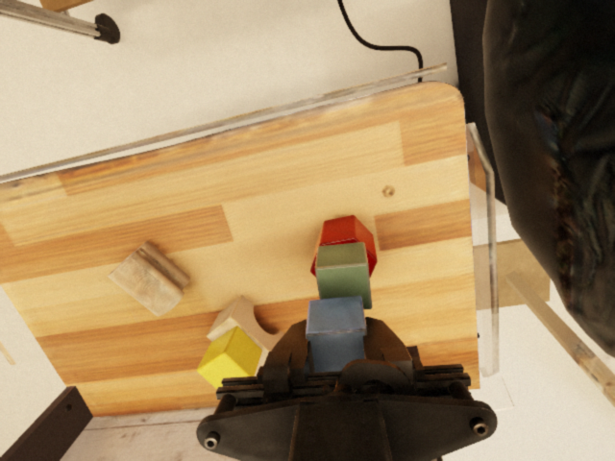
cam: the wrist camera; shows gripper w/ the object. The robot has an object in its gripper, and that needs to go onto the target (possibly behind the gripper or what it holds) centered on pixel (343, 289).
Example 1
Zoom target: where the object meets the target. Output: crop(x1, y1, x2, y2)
crop(220, 210, 410, 400)
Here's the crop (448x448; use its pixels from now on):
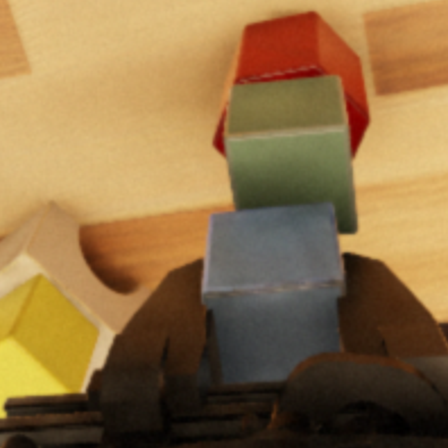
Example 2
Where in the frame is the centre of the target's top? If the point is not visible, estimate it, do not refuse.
(291, 187)
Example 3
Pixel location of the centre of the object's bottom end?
(275, 256)
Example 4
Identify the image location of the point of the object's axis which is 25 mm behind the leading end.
(285, 330)
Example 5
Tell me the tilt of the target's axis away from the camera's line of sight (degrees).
32°
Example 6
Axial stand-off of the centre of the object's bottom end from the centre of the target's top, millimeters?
2.8 mm
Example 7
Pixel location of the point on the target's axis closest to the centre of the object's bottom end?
(291, 193)
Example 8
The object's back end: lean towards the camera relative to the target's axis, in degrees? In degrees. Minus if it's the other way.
1
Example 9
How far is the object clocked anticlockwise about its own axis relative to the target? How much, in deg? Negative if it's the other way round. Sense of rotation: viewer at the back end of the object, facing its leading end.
-1
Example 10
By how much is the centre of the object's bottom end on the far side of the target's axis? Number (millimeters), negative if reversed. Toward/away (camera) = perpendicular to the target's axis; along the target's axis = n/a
17.7
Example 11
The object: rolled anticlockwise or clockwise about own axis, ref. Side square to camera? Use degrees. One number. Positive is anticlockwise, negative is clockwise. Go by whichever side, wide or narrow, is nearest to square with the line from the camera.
-2
